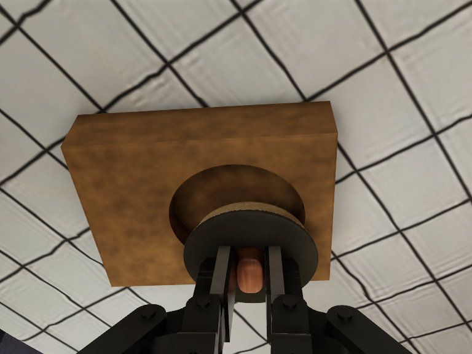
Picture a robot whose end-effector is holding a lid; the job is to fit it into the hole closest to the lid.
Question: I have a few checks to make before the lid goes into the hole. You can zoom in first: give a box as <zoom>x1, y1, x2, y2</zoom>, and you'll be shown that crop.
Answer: <zoom>120, 104, 370, 354</zoom>
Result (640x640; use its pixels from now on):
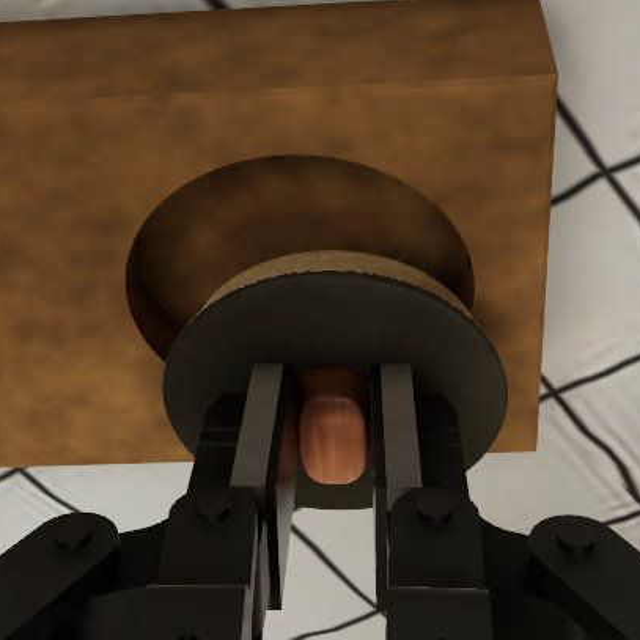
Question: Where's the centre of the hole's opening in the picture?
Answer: [299, 294]
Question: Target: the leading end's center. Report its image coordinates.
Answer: [335, 357]
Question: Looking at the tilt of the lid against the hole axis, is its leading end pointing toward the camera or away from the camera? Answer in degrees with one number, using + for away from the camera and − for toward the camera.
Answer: 0
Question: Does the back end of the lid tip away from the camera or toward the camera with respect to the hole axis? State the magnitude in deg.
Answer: 0°
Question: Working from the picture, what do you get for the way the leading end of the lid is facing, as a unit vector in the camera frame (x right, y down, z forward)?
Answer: [0.05, -0.62, 0.78]
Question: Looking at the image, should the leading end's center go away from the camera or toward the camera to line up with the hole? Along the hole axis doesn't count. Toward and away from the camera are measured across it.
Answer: Toward
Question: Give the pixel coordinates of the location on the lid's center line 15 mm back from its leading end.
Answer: [333, 420]
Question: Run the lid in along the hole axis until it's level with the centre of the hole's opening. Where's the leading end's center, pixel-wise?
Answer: [335, 344]
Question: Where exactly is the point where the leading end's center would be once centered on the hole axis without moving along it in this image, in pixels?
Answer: [298, 306]
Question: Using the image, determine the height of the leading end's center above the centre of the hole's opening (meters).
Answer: 0.0031
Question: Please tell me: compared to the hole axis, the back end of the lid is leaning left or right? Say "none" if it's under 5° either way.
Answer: none
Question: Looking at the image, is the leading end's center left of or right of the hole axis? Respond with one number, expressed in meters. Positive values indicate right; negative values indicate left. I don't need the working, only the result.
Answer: 0.0067
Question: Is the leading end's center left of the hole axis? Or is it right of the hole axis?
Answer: Right
